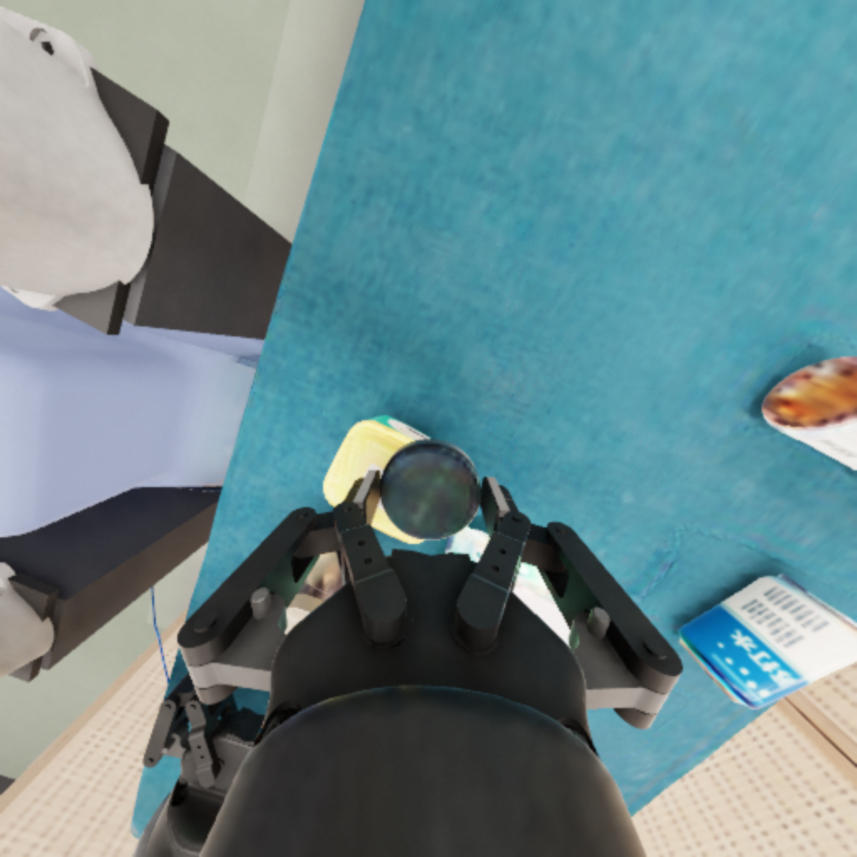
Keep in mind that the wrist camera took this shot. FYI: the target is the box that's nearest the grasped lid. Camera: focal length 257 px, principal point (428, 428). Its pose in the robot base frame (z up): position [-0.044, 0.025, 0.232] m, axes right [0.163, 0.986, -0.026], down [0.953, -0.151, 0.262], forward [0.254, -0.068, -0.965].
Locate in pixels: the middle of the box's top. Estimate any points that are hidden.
(390, 491)
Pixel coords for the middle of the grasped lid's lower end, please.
(429, 486)
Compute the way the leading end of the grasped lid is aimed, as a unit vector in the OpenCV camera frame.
[0.02, -0.24, 0.97]
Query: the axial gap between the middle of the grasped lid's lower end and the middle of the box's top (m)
0.0020 m
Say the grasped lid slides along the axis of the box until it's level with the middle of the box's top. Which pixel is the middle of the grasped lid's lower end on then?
(429, 484)
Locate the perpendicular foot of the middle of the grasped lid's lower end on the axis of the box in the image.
(389, 492)
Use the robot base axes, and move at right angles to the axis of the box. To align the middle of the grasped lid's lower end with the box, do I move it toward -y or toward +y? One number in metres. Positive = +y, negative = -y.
-0.0280
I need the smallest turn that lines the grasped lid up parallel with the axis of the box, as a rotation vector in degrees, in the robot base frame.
[1, 1, 0]
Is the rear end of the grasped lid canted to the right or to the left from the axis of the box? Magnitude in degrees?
0°
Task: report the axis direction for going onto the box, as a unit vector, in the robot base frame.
[0.00, 0.00, -1.00]
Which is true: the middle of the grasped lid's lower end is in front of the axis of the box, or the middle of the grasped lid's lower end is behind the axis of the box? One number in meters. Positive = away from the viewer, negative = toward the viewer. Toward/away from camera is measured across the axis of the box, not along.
-0.0107
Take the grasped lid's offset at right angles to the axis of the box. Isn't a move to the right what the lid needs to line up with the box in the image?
No
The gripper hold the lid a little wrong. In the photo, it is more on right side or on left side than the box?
Right side
